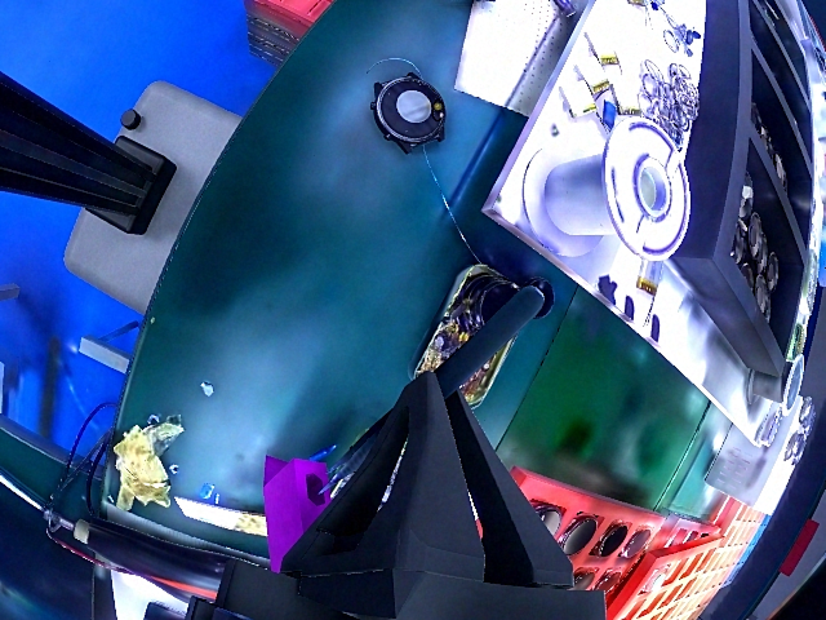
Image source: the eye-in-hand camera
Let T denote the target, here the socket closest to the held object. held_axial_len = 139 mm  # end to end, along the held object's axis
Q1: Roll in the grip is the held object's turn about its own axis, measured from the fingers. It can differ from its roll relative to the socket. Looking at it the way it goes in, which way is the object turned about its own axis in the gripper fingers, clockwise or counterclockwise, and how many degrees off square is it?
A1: 10° clockwise
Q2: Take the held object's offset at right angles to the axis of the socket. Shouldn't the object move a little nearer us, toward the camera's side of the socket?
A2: Yes
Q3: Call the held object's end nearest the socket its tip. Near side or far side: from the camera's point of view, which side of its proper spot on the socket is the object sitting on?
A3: Far side
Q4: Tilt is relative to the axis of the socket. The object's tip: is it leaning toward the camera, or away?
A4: away
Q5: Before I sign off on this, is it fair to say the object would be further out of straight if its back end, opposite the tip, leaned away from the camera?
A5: No
